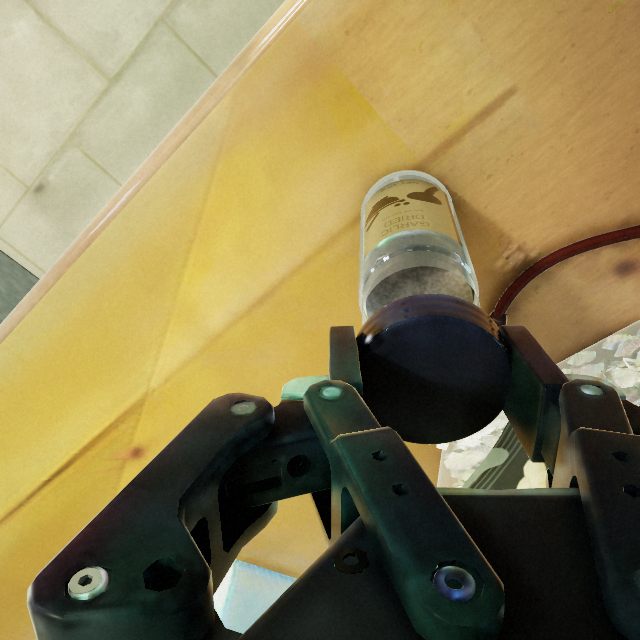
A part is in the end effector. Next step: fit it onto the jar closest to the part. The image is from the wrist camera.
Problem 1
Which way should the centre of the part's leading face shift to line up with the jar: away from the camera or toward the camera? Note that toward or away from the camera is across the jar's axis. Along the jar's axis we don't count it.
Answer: Away
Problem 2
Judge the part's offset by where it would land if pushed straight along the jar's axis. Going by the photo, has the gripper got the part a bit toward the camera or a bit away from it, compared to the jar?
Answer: A bit toward the camera, 2 mm.
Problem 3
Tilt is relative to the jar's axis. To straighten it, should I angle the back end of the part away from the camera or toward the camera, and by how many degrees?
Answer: Away from the camera, 2.3 degrees
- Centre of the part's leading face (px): (427, 359)
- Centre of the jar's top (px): (418, 305)
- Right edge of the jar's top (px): (473, 297)
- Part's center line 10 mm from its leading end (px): (429, 379)
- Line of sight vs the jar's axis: 32.2 degrees
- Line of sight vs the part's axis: 35.2 degrees
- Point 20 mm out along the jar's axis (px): (423, 338)
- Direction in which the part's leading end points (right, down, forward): [0.08, -0.52, 0.85]
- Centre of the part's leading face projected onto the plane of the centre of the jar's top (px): (419, 300)
